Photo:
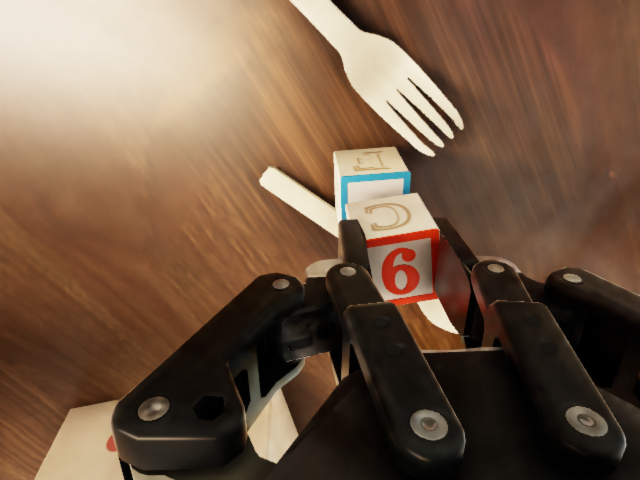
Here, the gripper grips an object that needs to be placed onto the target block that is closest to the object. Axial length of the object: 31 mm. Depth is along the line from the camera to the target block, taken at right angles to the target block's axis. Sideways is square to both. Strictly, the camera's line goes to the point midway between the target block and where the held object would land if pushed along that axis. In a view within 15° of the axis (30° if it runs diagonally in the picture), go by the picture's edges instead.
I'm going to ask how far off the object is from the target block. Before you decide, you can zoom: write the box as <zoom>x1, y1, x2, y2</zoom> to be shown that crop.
<zoom>290, 140, 480, 330</zoom>
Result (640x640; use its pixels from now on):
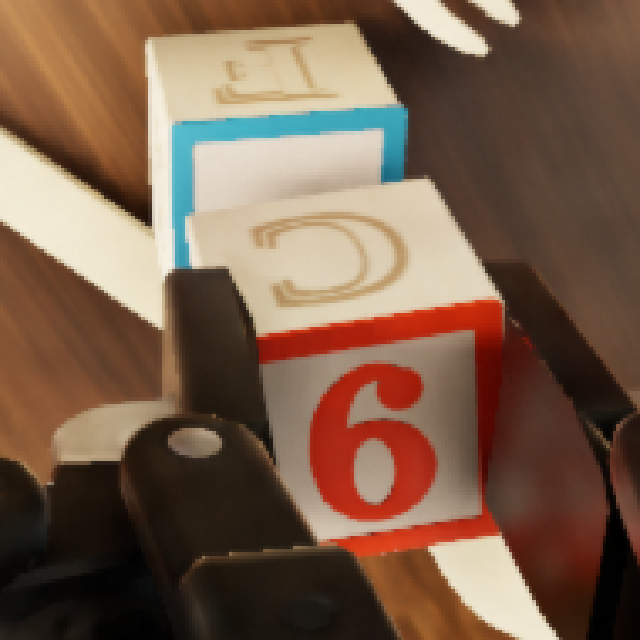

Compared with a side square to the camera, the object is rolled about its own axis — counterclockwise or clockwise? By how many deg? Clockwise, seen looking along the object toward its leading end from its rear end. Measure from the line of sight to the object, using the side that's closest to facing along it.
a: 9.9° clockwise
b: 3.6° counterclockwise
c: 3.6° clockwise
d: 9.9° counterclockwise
a

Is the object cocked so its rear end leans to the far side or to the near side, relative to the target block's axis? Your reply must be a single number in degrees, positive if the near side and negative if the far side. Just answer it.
-0.1

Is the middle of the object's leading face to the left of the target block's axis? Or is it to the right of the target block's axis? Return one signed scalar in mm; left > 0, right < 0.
0

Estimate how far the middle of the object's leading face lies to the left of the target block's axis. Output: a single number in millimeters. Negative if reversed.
0

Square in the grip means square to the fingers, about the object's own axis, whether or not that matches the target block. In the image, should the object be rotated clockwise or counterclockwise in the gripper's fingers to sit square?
clockwise

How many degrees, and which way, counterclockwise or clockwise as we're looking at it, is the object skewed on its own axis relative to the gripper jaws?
9.3 degrees counterclockwise

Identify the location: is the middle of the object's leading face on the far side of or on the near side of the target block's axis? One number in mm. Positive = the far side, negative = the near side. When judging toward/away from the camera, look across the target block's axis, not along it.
6

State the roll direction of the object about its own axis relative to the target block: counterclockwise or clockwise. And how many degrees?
Counterclockwise, 5.5°

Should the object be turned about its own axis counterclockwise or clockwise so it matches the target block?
Clockwise
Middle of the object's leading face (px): x=317, y=303
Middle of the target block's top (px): x=286, y=222
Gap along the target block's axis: 11 mm
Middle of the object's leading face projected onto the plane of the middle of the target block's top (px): x=303, y=263
